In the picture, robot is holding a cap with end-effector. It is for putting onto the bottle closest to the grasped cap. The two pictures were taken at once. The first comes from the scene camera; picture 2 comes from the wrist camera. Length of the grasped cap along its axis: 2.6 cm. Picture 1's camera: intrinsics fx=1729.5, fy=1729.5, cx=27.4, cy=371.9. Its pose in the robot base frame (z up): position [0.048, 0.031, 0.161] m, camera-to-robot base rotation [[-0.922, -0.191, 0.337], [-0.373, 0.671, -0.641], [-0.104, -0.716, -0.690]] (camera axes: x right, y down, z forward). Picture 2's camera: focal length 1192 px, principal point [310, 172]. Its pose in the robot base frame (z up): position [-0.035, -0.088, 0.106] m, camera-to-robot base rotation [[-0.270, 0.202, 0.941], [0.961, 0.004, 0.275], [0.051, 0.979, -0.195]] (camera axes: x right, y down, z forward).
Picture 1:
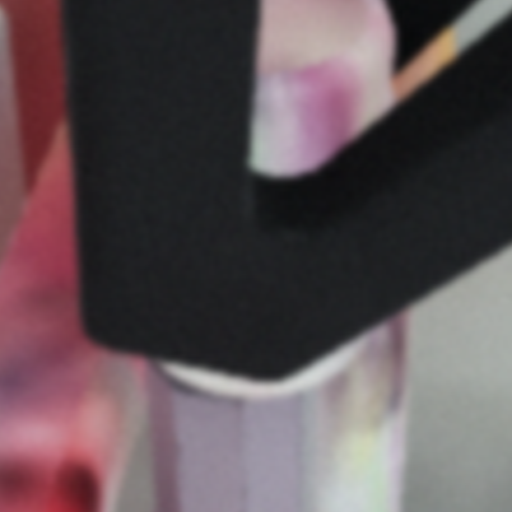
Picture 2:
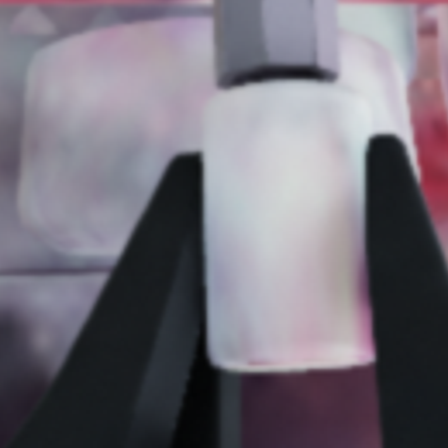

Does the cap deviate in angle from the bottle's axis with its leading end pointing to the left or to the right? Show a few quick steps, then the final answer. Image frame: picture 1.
Leading end at [252, 323]
20 mm back along its center line: [256, 92]
If it were straight, that would be at [247, 93]
The difference has a component of 9.0 px to the right
At about 15.72 px/mm, that's 9.0 / 15.72 = 0.6 mm
Its back end leans asin(0.6 / 20) = 2° that way, so its leading end points to the left
Answer: left
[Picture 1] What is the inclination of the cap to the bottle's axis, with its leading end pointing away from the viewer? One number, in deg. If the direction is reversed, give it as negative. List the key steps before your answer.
If it were straight, the cap would be seen about 47° from end-on
It's seen about 48° from end-on
Its back end leans 48 - 47 = 1° away from the viewer, so its leading end points toward the viewer
Answer: -1
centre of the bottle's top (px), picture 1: [230, 342]
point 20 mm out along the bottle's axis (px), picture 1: [223, 120]
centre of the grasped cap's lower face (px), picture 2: [286, 101]
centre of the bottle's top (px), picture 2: [277, 81]
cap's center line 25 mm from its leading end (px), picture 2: [296, 355]
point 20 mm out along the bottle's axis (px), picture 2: [287, 278]
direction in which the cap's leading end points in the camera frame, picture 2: [-0.04, -0.97, 0.22]
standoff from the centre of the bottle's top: 2.6 mm
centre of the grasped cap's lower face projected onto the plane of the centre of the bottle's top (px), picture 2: [285, 76]
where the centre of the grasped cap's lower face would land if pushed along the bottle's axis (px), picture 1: [252, 349]
